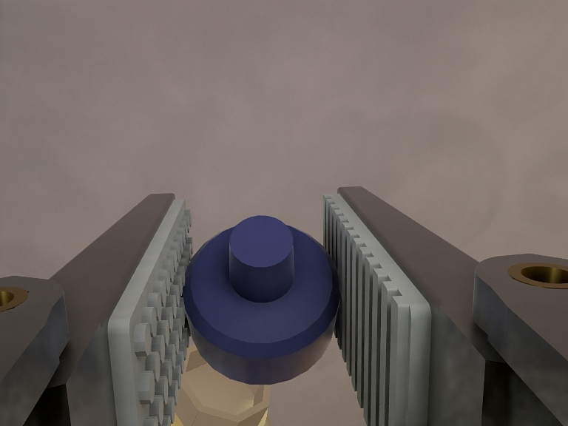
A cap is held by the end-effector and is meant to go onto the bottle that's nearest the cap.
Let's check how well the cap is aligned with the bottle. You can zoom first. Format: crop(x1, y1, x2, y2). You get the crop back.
crop(140, 136, 430, 426)
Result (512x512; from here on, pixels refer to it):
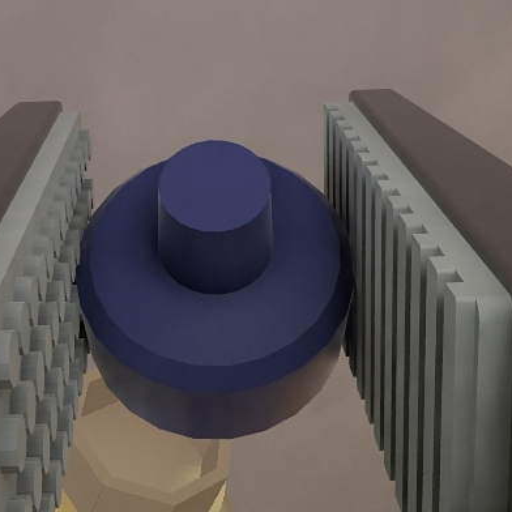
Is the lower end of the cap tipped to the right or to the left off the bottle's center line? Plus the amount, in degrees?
12 deg right
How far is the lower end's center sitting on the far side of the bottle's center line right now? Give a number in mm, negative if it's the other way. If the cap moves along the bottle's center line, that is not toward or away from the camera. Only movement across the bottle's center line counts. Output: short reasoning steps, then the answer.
Lower end at (216, 314), bottle at (152, 424)
Gap along the axis ≈ 20.3 mm
Pushed straight on, it lands at (154, 444)
Its miss has a component of 16.4 px nearer to the camera
Scale that way ≈ 7.25 px/mm
Offset = 16.4 / 7.25 = 2.3 mm
=> -2.3
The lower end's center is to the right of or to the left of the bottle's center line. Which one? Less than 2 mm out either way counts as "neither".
neither
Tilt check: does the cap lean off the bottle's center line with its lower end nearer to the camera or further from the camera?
further
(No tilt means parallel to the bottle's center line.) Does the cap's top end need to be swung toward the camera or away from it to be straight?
The top end needs to be swung away from the camera.
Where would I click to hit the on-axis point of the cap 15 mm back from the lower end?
(215, 231)
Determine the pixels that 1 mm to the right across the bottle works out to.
9.1
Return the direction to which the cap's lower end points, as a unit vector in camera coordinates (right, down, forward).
[-0.02, 0.62, 0.79]
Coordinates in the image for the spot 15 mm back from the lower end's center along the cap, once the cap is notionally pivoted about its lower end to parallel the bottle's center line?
(271, 200)
